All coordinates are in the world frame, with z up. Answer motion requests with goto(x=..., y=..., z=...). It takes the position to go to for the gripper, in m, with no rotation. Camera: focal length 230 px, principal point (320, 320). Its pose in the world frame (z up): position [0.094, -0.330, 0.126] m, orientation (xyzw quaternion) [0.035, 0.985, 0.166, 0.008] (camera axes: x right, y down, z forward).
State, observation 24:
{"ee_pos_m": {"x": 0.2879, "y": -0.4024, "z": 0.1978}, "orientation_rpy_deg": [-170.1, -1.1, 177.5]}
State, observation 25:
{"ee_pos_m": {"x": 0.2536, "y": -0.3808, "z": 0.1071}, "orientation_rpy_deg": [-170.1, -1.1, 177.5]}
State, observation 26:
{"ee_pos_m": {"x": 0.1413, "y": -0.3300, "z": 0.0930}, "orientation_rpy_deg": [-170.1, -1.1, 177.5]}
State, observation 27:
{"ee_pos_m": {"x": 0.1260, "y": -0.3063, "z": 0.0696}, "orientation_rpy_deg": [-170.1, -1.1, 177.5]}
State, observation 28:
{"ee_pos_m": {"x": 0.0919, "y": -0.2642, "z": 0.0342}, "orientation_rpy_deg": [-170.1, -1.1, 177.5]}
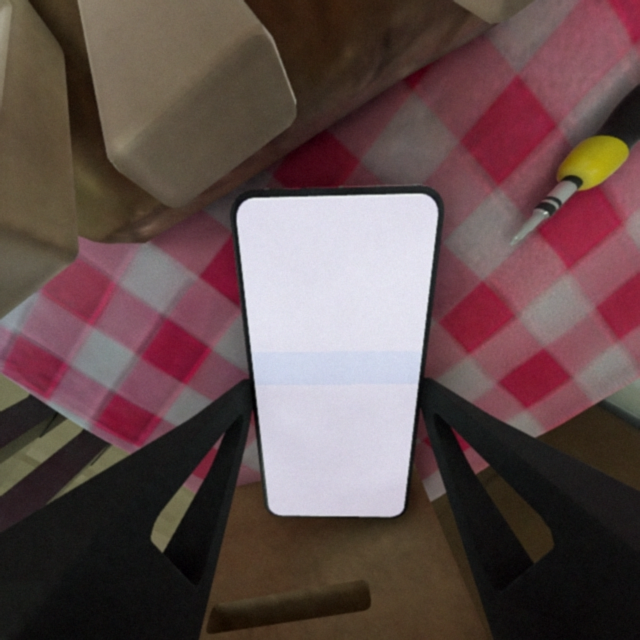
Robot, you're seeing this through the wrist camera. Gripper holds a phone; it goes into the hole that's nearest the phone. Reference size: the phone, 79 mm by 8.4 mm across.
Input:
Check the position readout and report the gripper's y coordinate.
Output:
-0.2642
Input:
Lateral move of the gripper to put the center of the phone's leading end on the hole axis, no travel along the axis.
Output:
goto(x=0.1192, y=-0.2579, z=0.0643)
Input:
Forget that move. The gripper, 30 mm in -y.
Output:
goto(x=0.0919, y=-0.2942, z=0.0342)
